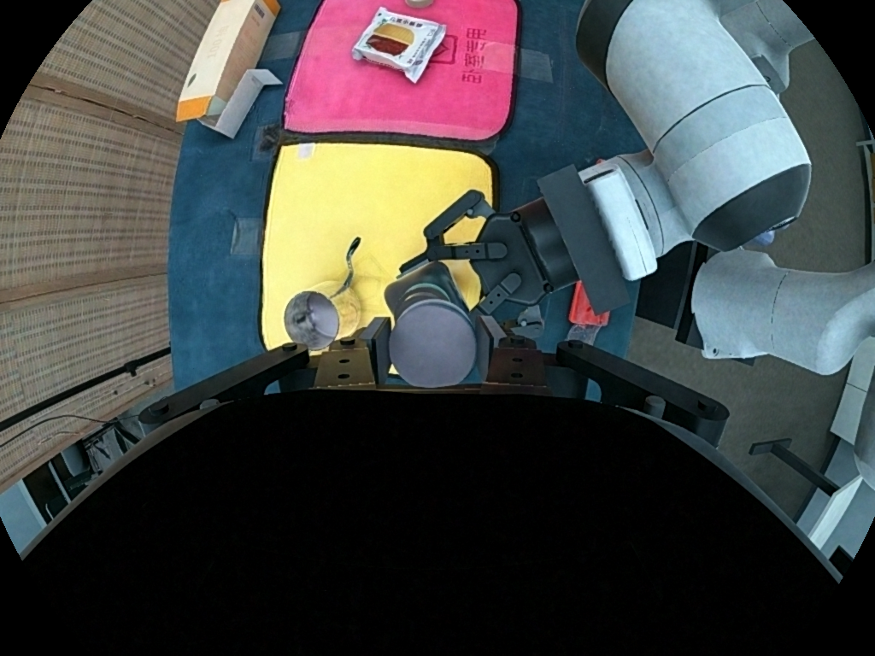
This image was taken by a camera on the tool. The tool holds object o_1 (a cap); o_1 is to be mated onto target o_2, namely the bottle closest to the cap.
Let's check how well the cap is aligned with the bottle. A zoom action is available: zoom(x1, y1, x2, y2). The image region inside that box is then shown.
zoom(380, 280, 510, 410)
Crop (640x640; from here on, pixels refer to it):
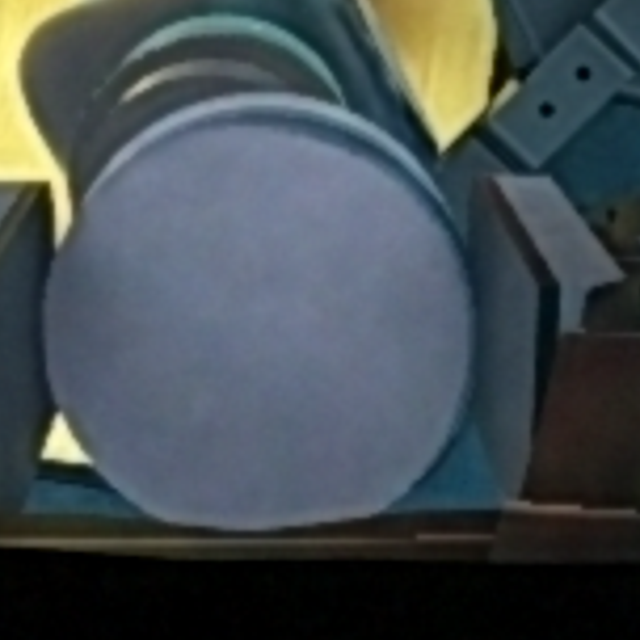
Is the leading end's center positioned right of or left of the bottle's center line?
right
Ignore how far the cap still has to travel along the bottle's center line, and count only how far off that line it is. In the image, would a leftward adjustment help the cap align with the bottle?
Yes
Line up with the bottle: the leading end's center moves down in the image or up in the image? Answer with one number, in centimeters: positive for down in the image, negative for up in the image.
-0.3
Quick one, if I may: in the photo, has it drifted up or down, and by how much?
Down, 3 mm
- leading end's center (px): [263, 290]
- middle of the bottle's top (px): [206, 211]
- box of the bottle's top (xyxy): [70, 74, 343, 344]
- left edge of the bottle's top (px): [69, 211]
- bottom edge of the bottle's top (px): [208, 344]
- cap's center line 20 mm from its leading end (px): [261, 340]
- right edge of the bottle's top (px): [344, 211]
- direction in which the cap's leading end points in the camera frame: [0.00, -0.18, 0.98]
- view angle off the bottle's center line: 11°
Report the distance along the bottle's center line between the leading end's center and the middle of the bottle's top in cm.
Hard to tell from nearly end-on: roughly 2.5 to 4.5 cm. A look from the side would help.
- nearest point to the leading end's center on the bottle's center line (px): [190, 265]
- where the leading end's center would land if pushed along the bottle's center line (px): [268, 232]
